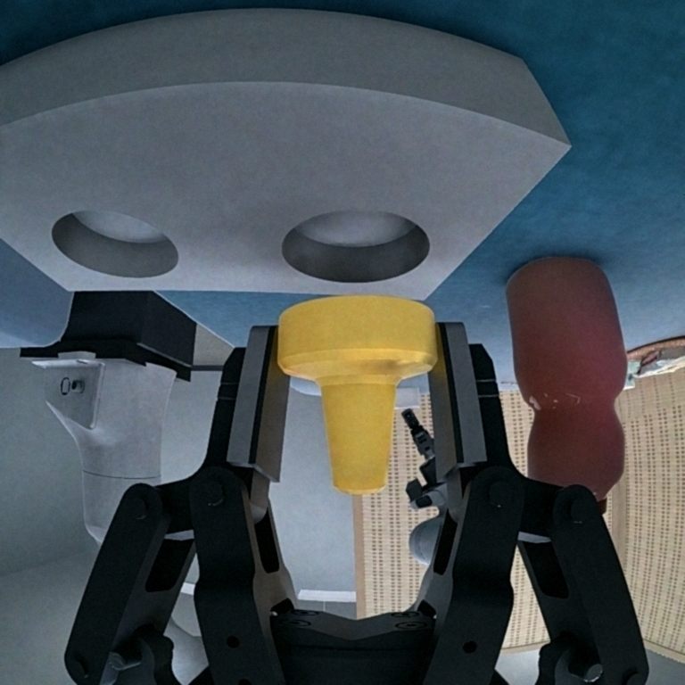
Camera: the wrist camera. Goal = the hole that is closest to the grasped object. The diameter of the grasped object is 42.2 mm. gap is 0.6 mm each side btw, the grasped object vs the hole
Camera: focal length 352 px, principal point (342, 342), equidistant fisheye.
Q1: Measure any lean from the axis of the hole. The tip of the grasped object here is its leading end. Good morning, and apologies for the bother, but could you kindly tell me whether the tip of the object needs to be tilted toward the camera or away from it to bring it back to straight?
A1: Away
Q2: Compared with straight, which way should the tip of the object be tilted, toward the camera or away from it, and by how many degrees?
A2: Away from the camera, 3.3°
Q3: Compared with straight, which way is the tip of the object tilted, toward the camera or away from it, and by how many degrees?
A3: Toward the camera, 3.3°
